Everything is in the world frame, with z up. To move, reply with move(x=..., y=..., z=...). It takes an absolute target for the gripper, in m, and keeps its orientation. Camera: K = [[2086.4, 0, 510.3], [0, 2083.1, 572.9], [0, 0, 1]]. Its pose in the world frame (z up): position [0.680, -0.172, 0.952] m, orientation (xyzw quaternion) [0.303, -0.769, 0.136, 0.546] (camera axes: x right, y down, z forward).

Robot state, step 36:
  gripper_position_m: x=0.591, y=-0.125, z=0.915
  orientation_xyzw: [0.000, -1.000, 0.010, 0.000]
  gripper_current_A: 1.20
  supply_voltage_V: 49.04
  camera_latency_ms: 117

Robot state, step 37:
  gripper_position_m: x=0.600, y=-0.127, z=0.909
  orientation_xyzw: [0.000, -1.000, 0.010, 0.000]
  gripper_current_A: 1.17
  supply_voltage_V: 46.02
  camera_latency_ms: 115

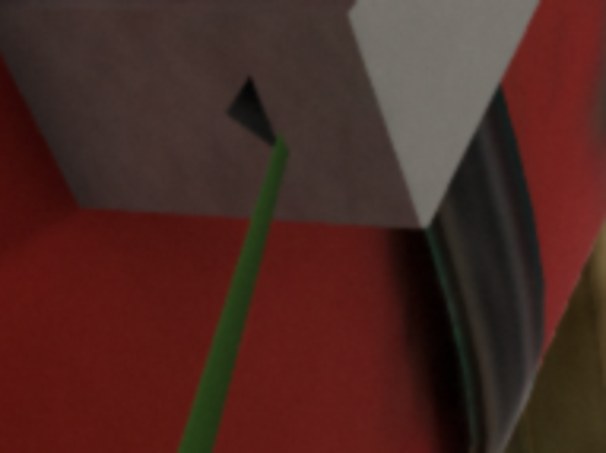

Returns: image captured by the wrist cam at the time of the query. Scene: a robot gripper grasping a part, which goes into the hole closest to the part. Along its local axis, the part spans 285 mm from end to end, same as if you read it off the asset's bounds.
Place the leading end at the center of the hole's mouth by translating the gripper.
move(x=0.599, y=-0.131, z=0.904)
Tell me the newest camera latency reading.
115 ms
